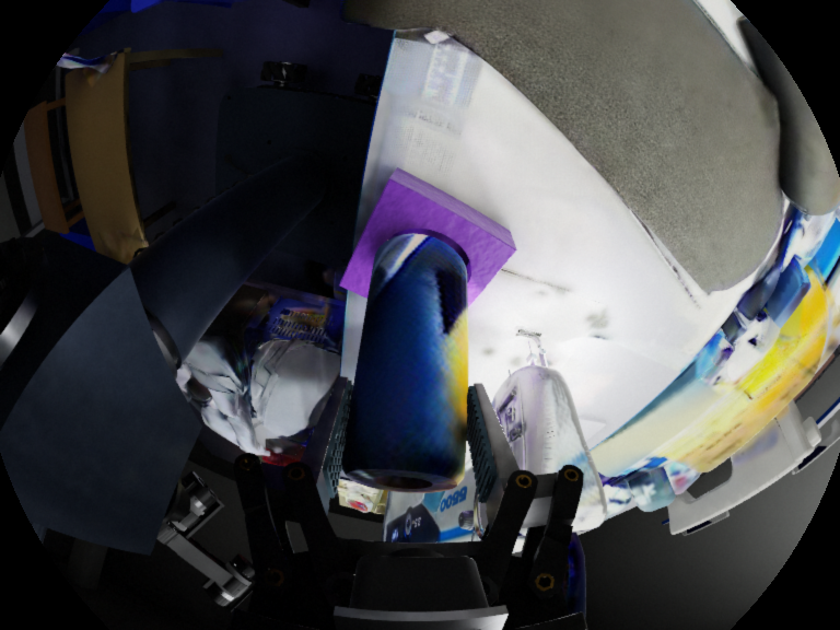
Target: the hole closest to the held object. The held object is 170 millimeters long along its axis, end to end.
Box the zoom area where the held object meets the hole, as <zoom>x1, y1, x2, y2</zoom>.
<zoom>200, 190, 610, 600</zoom>
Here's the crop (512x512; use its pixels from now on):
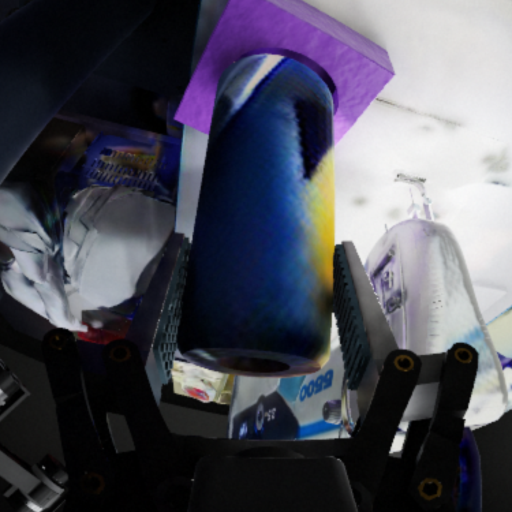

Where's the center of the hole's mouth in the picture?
(283, 92)

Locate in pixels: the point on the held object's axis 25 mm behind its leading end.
(275, 119)

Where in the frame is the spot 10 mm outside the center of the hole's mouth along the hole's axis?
(282, 100)

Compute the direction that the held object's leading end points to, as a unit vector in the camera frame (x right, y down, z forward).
[0.02, -0.70, 0.71]

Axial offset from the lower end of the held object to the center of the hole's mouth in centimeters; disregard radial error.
0.97 cm

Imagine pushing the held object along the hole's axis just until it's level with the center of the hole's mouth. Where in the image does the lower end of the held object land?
(277, 88)

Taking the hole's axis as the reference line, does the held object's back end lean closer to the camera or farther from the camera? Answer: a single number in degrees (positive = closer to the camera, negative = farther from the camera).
-3

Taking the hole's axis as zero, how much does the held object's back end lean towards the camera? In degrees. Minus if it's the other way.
-3

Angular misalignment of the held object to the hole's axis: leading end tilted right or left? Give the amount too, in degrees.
5 deg left

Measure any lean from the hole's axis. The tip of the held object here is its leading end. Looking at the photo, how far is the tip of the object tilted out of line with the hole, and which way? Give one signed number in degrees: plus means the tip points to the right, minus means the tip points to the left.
-5°
